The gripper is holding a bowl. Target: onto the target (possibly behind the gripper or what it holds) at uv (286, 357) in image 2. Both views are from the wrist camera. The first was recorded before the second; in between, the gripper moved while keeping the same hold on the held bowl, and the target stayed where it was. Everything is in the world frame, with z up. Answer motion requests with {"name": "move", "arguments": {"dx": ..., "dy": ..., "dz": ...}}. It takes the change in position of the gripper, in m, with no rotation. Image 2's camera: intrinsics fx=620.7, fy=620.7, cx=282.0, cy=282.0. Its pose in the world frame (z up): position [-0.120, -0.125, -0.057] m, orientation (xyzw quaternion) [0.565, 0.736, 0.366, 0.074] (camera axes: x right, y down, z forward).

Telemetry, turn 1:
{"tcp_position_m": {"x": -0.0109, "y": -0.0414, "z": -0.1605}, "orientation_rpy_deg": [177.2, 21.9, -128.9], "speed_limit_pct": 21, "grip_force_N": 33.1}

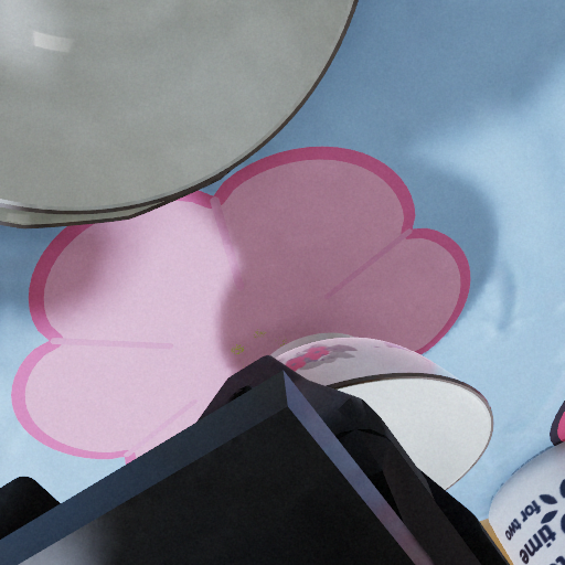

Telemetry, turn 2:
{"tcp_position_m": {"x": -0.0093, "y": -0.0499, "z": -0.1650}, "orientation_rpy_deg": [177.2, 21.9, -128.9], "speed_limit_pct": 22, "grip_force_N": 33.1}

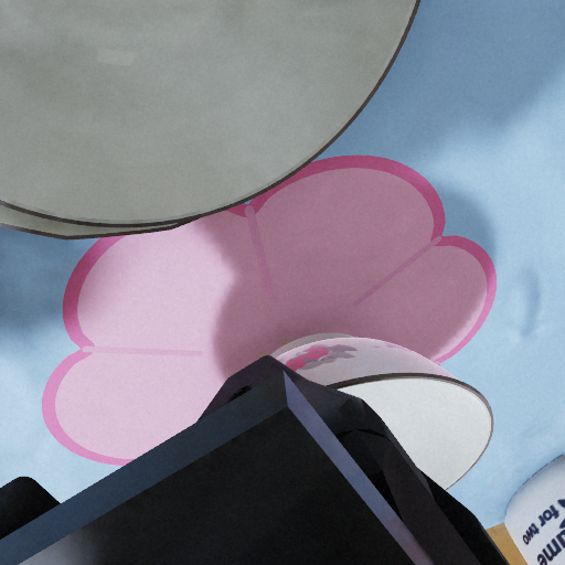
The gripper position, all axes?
{"x": -0.0093, "y": -0.0499, "z": -0.1650}
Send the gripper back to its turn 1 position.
{"name": "move", "arguments": {"dx": -0.0016, "dy": 0.0085, "dz": 0.0045}}
